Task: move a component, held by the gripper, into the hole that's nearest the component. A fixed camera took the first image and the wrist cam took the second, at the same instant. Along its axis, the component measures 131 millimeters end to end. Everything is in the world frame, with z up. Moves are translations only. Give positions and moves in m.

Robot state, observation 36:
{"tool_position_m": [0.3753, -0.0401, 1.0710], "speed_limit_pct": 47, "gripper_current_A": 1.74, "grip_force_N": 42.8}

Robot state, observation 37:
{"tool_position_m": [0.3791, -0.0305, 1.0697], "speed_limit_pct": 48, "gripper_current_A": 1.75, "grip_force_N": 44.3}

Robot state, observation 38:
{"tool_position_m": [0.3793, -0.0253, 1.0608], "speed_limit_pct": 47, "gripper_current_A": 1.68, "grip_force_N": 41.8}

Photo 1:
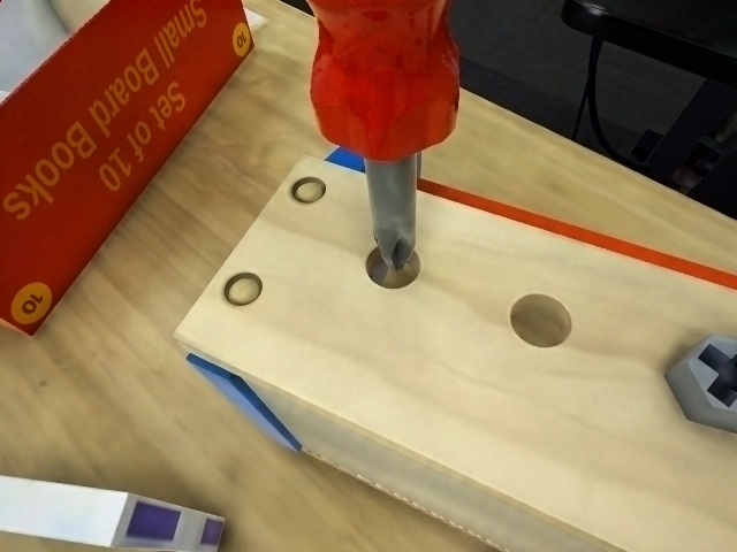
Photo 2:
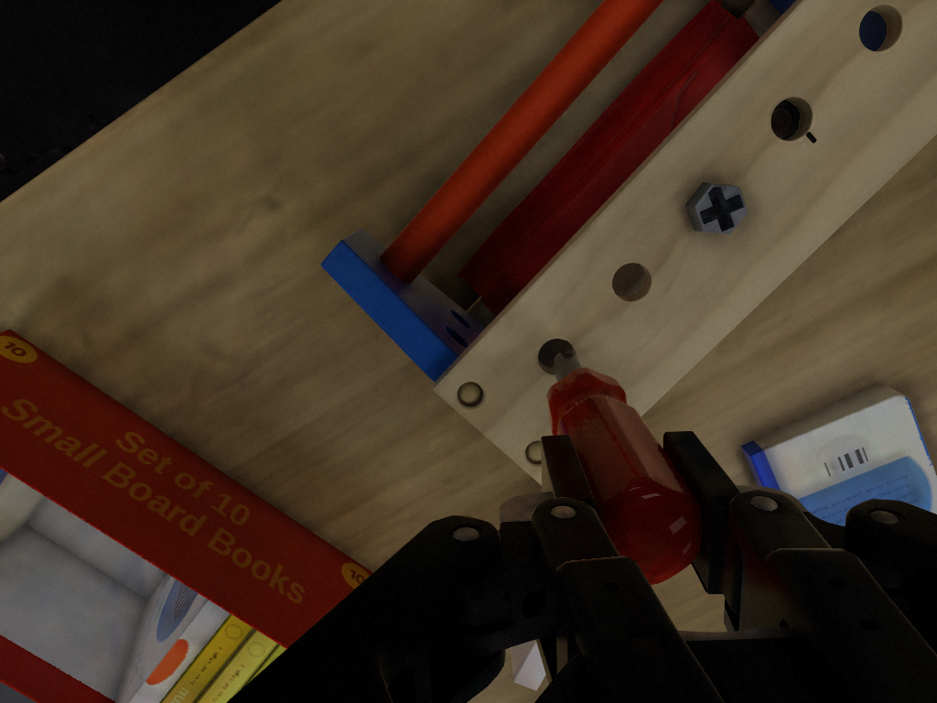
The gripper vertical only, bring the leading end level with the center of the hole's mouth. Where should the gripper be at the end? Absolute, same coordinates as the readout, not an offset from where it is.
[0.3793, -0.0253, 1.0588]

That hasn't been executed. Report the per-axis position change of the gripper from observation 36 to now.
[0.0040, 0.0148, -0.0102]

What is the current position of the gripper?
[0.3793, -0.0253, 1.0608]

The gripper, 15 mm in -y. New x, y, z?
[0.3793, -0.0403, 1.0608]
